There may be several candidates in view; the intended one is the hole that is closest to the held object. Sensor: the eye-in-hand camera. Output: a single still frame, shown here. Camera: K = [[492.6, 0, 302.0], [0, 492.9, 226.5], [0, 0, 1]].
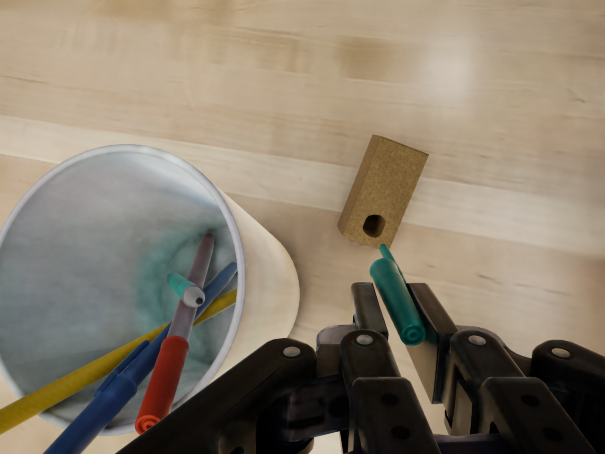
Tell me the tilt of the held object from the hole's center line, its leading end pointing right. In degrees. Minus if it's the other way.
-1
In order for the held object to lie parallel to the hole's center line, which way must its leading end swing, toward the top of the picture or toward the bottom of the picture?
Down
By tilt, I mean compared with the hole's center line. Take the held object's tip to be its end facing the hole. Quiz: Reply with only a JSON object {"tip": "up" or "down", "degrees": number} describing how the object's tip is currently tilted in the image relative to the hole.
{"tip": "up", "degrees": 11}
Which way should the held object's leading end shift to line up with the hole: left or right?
Left
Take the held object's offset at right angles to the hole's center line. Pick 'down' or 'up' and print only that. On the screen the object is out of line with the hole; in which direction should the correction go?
up
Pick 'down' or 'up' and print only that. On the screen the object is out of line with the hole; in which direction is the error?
down
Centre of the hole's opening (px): (373, 225)
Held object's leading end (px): (381, 246)
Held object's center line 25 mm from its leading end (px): (396, 276)
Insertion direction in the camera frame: [-0.05, -0.22, 0.97]
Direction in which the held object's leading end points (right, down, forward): [-0.06, -0.40, 0.92]
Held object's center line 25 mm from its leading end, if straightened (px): (396, 264)
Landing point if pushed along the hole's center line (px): (375, 238)
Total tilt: 11 degrees
